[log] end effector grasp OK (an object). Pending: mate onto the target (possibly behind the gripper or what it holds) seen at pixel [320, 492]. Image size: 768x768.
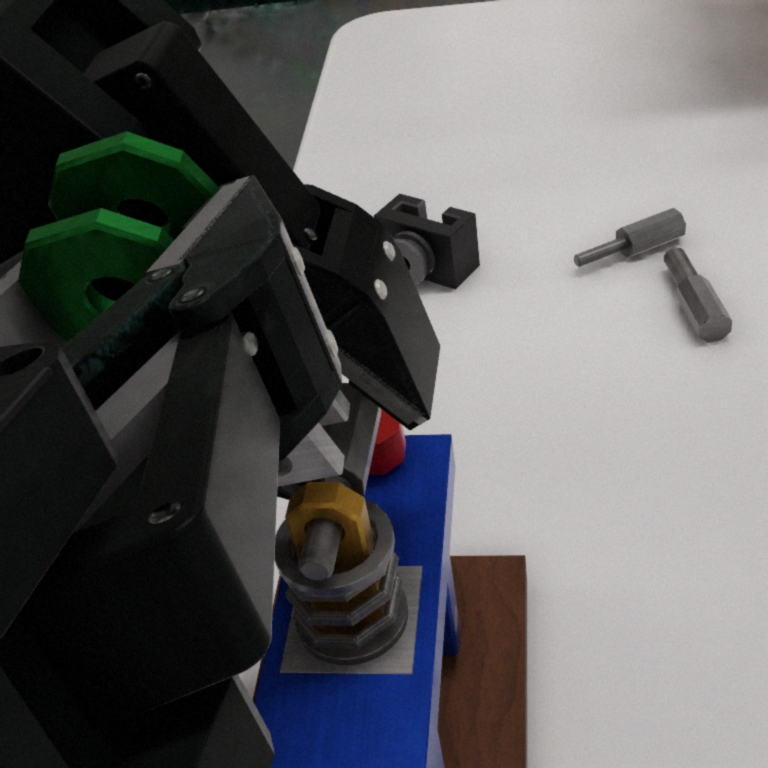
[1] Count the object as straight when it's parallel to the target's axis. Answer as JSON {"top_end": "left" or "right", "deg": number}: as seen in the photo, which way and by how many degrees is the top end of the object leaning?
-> {"top_end": "left", "deg": 17.2}

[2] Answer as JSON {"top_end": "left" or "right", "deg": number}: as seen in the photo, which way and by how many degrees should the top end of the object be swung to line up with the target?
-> {"top_end": "right", "deg": 17.2}
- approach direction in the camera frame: [0.13, 0.75, 0.65]
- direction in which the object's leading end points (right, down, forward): [0.39, 0.59, 0.70]
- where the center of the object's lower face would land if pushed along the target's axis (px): [307, 497]

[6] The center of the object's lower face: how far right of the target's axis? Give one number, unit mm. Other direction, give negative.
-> -3
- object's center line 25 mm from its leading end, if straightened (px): [271, 362]

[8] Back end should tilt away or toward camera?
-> away

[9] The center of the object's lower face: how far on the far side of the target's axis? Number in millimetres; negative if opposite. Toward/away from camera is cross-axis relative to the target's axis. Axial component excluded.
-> -1
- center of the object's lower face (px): [294, 449]
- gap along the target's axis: 16 mm
